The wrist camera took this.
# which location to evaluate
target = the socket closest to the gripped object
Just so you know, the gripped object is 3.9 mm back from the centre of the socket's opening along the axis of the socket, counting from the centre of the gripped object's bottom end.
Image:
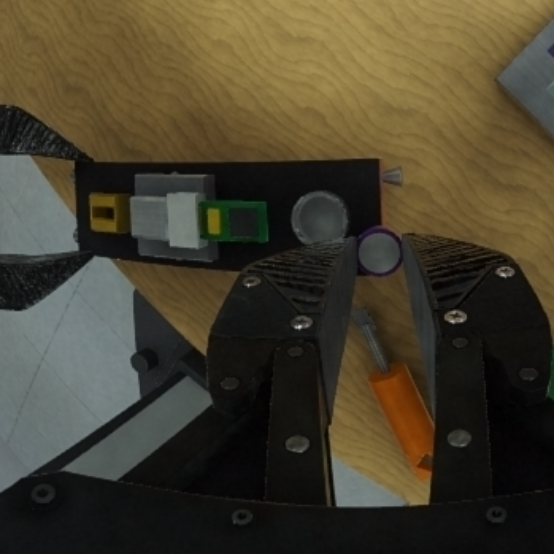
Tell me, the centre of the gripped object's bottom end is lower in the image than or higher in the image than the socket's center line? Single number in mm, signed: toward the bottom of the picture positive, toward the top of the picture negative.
+9.8

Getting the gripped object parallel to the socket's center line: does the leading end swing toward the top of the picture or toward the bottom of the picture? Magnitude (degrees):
3° up

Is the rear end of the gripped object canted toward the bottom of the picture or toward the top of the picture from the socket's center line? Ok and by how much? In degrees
3° up

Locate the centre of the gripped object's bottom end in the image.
[379, 249]

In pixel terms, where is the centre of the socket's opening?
[319, 220]

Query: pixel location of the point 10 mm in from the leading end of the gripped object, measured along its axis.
[379, 253]

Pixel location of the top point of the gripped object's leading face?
[379, 225]

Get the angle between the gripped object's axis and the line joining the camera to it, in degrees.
8

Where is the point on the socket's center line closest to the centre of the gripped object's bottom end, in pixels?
[316, 221]

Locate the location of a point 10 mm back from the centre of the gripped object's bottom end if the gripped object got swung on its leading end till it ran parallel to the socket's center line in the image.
[376, 254]

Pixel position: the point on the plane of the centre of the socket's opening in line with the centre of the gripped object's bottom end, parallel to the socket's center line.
[380, 247]
